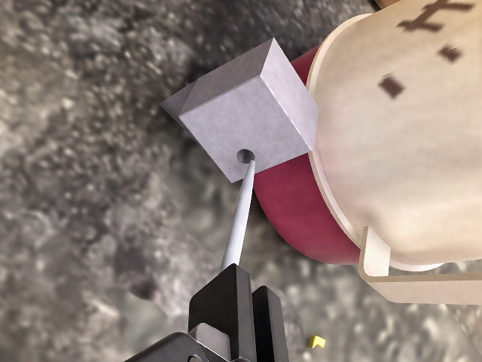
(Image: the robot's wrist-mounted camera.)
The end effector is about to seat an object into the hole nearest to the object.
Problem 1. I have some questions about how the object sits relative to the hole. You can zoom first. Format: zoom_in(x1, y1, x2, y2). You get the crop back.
zoom_in(200, 150, 300, 250)
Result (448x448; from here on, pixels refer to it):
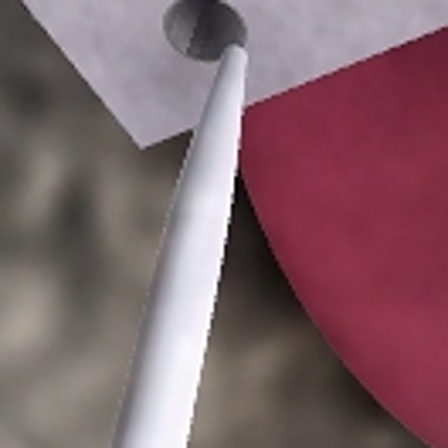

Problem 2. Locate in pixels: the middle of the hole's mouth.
(204, 28)

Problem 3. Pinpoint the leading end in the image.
(234, 55)

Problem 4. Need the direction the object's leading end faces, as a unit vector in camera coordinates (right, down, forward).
[0.15, -0.64, 0.75]

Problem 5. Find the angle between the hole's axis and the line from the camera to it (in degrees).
39°

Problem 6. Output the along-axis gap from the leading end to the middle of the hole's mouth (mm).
2.9 mm

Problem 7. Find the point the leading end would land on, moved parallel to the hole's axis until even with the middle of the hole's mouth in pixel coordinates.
(240, 37)

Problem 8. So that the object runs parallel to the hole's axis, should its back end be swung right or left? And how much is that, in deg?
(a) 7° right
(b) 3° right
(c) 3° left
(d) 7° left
c

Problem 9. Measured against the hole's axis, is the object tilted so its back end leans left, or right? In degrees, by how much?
Right, 3°

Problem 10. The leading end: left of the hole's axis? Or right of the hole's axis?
Right

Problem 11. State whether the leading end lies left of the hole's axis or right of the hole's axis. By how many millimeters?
Right, 3.6 mm
